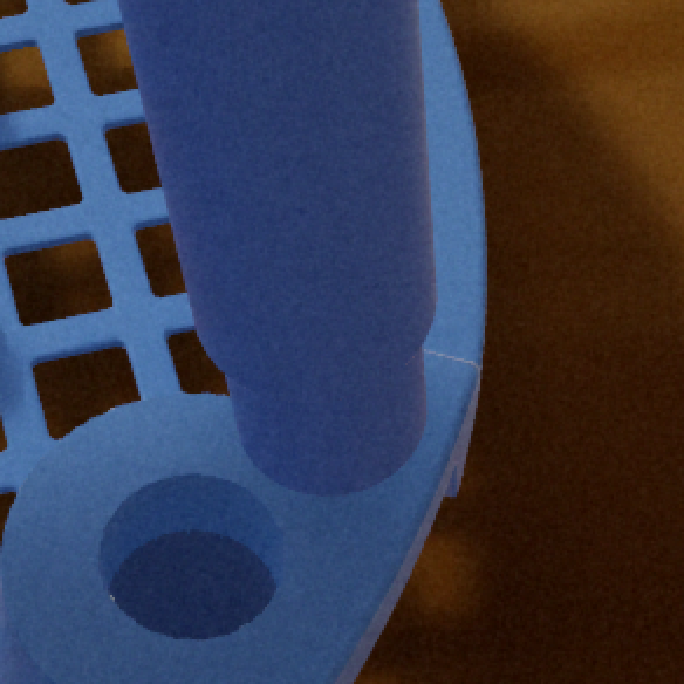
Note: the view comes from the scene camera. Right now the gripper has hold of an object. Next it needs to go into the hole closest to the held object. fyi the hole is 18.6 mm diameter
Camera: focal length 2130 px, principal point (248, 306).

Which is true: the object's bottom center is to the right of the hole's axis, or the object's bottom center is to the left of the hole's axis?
right
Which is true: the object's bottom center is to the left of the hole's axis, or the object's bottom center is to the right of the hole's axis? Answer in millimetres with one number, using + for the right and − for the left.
13
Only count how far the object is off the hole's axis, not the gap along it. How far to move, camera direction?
4 mm toward the camera.
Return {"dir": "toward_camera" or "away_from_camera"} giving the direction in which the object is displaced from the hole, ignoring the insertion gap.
{"dir": "away_from_camera"}
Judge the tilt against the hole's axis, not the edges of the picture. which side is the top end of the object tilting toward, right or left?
left
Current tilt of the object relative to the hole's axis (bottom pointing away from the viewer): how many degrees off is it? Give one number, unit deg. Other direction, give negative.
1
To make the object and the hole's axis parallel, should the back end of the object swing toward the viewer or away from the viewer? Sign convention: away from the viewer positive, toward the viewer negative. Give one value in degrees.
1
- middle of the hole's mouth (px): (193, 554)
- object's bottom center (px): (332, 417)
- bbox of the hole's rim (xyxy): [100, 474, 285, 639]
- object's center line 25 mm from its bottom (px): (309, 266)
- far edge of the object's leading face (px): (334, 336)
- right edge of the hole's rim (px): (285, 559)
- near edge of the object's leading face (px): (329, 501)
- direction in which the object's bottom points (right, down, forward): [0.11, 0.55, 0.83]
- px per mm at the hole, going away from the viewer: 8.8
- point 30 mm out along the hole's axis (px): (193, 397)
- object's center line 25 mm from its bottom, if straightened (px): (348, 262)
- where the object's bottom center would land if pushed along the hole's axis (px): (320, 527)
